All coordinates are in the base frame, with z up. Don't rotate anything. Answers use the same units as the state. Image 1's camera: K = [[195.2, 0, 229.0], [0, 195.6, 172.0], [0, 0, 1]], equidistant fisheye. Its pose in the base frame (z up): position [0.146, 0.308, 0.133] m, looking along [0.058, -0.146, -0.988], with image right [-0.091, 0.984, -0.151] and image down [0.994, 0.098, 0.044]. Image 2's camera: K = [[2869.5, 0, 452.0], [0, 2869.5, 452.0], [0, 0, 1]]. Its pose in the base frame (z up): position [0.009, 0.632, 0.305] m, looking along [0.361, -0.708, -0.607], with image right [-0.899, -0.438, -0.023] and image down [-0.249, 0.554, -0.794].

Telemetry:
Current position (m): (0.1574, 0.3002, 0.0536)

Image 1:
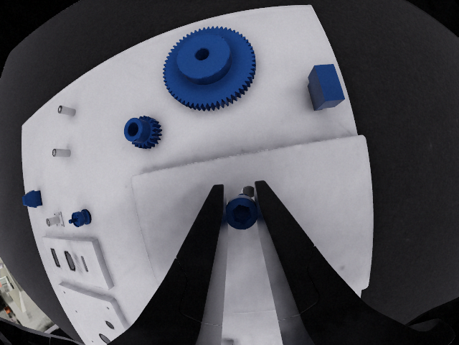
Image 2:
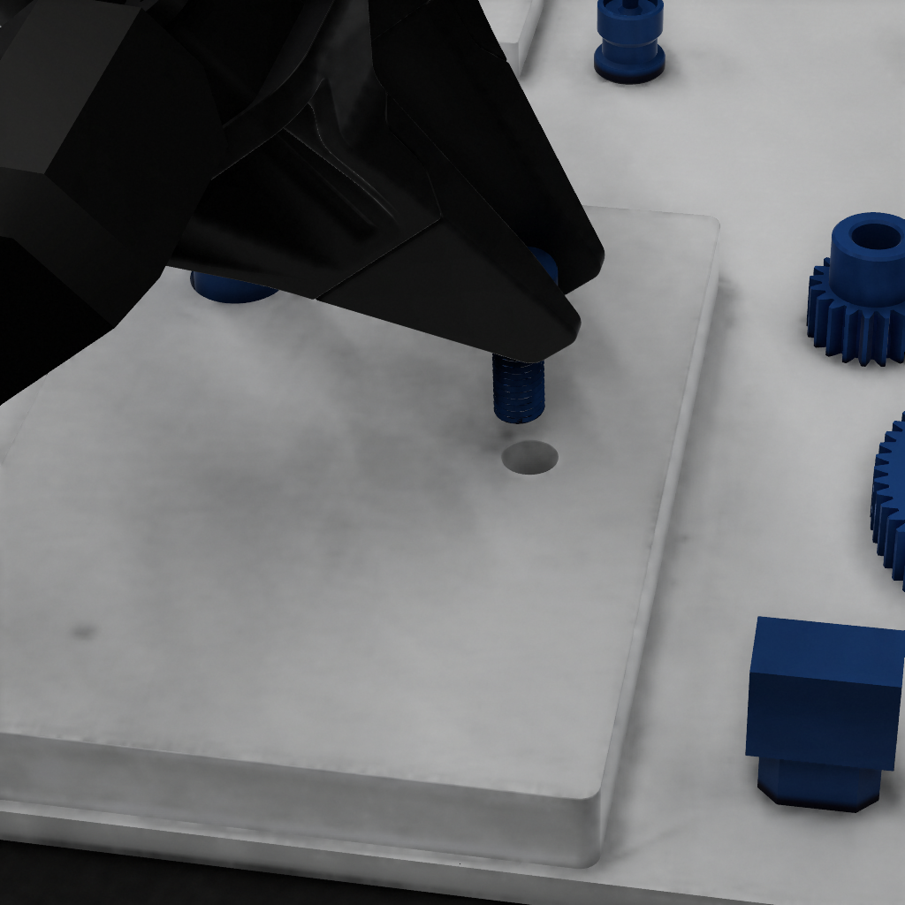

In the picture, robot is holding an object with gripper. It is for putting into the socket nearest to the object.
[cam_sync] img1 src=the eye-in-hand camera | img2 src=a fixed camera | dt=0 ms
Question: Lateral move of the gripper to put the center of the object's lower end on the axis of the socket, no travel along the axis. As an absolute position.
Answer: (0.1545, 0.3026, 0.0536)
